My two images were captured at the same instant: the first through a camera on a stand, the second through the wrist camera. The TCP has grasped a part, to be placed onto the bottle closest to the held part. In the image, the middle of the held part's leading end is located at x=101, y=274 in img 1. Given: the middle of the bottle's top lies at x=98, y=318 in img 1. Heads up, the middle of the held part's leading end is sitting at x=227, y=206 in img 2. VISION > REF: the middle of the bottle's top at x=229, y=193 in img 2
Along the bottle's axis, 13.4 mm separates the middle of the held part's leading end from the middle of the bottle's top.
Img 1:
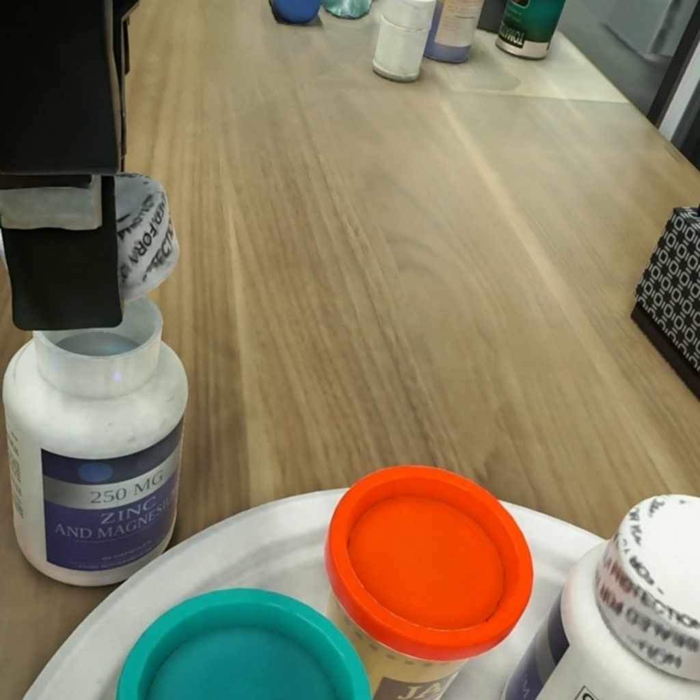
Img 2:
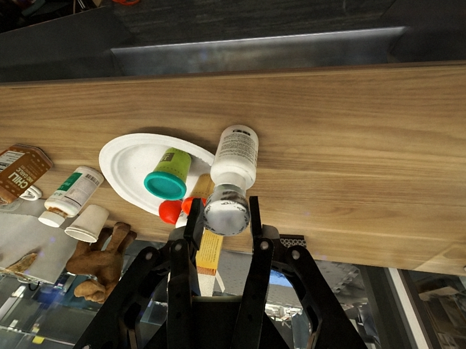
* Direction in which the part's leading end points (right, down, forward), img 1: [0.14, 0.81, 0.57]
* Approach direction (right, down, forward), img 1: [-0.19, 0.76, 0.62]
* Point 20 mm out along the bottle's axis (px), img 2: x=225, y=212
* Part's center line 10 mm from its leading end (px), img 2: x=226, y=213
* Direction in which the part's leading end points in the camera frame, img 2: [0.03, -0.50, 0.87]
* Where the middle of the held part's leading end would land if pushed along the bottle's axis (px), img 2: x=229, y=193
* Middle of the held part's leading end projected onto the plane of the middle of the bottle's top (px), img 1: x=101, y=318
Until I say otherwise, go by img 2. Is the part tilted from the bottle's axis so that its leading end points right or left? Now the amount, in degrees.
3° left
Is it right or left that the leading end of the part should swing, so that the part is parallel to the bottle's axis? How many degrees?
3° right
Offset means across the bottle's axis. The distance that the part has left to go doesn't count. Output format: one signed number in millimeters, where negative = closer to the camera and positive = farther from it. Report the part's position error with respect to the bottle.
0.6
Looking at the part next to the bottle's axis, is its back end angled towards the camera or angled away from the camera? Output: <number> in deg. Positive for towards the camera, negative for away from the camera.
19
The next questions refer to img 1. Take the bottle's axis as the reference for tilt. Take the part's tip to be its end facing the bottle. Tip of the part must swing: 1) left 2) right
1
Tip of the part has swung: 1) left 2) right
2
